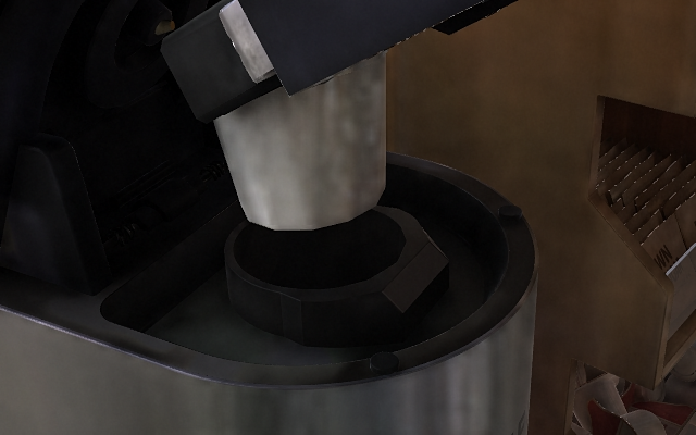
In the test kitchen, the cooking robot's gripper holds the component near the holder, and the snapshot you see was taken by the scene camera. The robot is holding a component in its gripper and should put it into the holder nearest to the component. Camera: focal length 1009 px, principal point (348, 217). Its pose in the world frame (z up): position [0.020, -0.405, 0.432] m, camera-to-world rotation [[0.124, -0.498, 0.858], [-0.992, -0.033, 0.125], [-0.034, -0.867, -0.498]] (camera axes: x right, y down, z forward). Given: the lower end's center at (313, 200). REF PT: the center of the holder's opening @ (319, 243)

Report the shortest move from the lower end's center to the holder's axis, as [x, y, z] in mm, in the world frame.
[0.1, -0.9, 0.0]
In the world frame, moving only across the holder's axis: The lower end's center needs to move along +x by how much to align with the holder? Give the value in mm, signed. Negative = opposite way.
0
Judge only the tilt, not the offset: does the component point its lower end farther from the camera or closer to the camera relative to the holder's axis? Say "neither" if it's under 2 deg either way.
Closer
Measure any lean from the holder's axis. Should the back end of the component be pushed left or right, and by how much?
Right, 5°
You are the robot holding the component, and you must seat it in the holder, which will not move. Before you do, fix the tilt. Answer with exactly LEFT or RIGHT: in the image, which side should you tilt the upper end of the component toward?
RIGHT
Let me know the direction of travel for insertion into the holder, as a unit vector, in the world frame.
[0.00, 0.00, -1.00]
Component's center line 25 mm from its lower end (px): (299, 110)
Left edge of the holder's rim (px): (233, 248)
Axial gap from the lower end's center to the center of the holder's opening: 13 mm
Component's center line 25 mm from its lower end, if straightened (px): (308, 111)
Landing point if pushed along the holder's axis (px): (316, 243)
